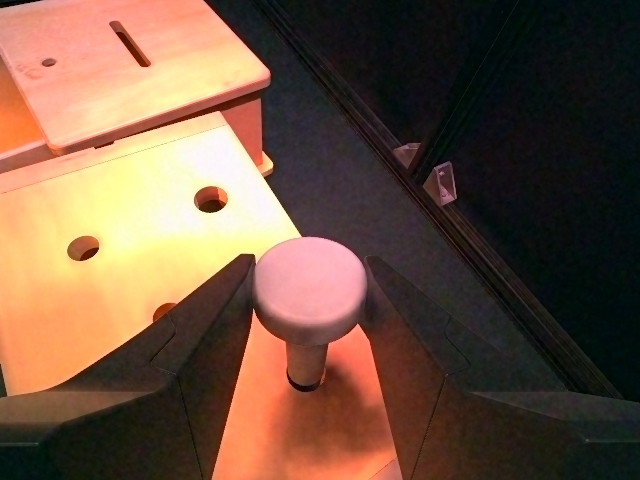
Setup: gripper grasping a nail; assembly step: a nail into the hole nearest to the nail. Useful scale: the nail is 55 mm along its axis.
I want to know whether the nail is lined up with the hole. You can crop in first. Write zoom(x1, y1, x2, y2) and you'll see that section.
zoom(250, 290, 380, 420)
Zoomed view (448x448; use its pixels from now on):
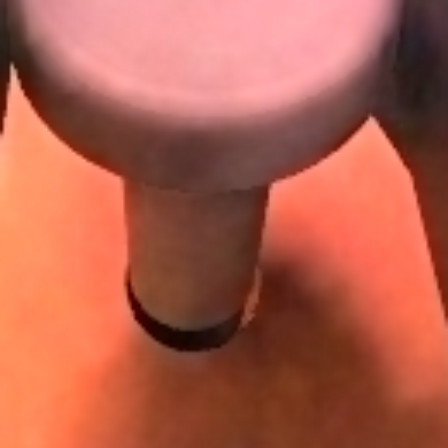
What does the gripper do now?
Swing the nail's top 4° right and 17° toward the bottom of the picture, pivoting on its lower end. Shift the nail 1 mm right. Then push it straight in.
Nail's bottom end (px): (192, 269)
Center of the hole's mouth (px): (193, 278)
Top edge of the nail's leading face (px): (193, 211)
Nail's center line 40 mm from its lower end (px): (202, 56)
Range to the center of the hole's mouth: 15.1 cm
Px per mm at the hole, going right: 8.5
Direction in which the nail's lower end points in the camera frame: [-0.05, 0.73, 0.69]
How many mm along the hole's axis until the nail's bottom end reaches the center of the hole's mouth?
Can't tell exactly when looking along the axis: probably 0 to 10 mm. A look from the side would help.
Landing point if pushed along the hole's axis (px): (186, 279)
